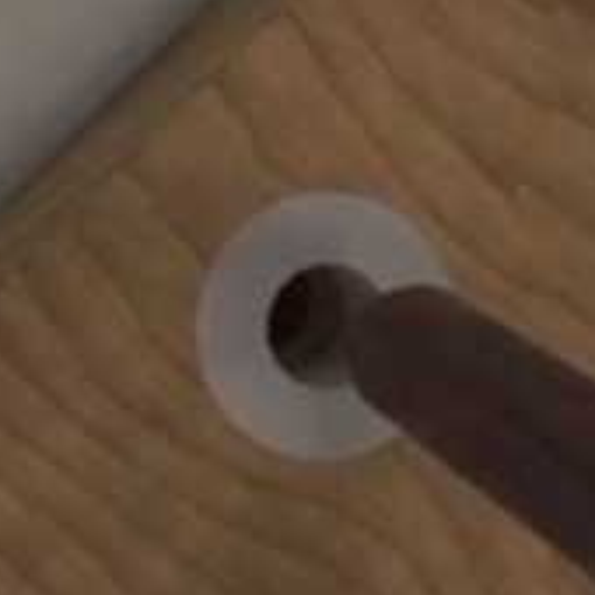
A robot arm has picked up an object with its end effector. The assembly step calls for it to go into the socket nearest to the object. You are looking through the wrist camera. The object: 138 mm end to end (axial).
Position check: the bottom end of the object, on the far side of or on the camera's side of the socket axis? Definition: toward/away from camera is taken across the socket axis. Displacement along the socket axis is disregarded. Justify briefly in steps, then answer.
Leading end at (399, 342), socket at (328, 327)
Gap along the axis ≈ 28.0 mm
Pushed straight in, it lands at (295, 305)
Its miss has a component of 38.0 px towards the camera
Scale that way ≈ 10.83 px/mm
Offset = 38.0 / 10.83 = 3.5 mm
Final answer: Camera's side
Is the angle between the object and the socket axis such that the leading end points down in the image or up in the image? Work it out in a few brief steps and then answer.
Leading end at (399, 342)
30 mm back along its center line: (538, 437)
If it were straight, that would be at (542, 392)
The difference has a component of 43.4 px down in the image
At about 14.48 px/mm, that's 43.4 / 14.48 = 3.0 mm
Its back end leans asin(3.0 / 30) = 6° that way, so its leading end points up in the image
Final answer: Up
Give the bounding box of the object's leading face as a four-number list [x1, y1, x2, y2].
[341, 283, 455, 400]
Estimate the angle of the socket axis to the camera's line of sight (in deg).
19°
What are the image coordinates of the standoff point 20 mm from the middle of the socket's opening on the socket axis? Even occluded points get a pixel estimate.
(402, 353)
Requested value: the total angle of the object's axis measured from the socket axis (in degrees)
6°
